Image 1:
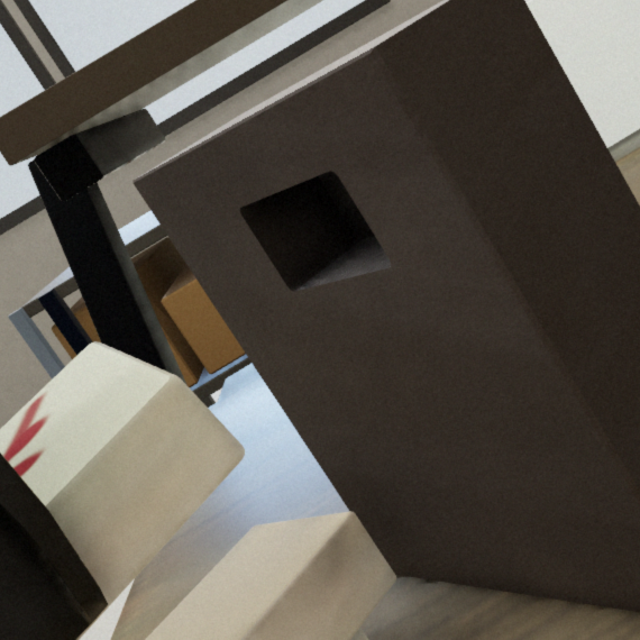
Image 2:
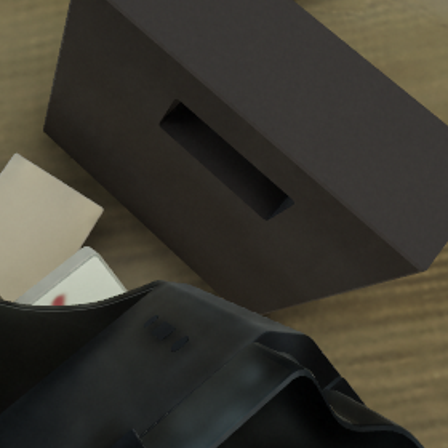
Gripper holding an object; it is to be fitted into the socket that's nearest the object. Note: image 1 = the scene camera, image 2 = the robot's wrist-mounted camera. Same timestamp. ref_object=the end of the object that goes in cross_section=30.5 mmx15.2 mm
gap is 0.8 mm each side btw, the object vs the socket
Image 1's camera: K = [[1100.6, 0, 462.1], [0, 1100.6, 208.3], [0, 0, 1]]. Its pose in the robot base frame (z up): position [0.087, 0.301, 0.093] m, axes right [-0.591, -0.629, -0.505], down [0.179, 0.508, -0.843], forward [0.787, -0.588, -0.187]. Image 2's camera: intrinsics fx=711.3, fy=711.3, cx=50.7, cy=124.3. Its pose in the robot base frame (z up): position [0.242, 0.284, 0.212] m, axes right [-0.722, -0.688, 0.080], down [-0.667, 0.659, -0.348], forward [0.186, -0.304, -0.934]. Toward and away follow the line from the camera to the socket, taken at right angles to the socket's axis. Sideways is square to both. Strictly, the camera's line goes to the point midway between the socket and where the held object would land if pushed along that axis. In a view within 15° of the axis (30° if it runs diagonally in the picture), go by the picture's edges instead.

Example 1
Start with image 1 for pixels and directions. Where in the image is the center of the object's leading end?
(170, 388)

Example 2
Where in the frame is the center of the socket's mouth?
(310, 235)

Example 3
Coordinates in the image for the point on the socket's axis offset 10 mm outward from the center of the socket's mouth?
(263, 270)

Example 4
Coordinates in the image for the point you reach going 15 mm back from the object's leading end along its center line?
(87, 475)

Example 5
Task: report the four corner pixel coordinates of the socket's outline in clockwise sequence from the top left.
(237, 208), (333, 169), (393, 266), (291, 292)

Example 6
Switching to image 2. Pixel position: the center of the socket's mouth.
(222, 161)

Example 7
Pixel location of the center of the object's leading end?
(136, 301)

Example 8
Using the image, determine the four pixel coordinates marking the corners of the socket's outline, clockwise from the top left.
(175, 97), (296, 203), (266, 221), (157, 125)

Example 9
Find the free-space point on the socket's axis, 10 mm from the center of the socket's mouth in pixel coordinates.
(193, 193)

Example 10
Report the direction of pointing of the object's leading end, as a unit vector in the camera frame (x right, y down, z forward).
[0.77, -0.63, 0.10]

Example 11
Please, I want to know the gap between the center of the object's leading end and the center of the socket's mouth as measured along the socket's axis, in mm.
34.4 mm

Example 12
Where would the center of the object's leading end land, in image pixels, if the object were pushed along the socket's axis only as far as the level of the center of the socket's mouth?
(238, 187)

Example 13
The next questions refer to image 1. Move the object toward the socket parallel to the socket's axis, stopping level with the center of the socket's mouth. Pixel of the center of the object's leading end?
(346, 253)

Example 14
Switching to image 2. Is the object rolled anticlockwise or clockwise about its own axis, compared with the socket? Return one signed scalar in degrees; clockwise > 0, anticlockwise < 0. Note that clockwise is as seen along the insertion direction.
+11

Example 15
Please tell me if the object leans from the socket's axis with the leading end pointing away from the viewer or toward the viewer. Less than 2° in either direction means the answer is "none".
Toward

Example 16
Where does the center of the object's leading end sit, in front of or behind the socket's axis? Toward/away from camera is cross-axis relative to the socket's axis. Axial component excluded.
Behind

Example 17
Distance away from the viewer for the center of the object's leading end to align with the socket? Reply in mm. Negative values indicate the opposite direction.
-4.7

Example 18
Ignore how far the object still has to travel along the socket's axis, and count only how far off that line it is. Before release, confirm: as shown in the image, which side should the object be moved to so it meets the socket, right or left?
Left

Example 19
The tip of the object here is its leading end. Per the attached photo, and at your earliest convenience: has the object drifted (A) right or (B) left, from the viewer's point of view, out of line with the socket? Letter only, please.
A

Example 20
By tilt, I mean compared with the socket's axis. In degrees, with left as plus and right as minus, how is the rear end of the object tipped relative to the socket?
+7°

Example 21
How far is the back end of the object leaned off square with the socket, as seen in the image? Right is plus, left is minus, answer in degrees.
-7°

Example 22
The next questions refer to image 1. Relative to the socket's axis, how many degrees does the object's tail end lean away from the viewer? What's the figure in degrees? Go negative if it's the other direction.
+8

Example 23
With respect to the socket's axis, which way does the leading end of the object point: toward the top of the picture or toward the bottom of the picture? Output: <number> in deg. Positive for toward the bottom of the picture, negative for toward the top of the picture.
-9
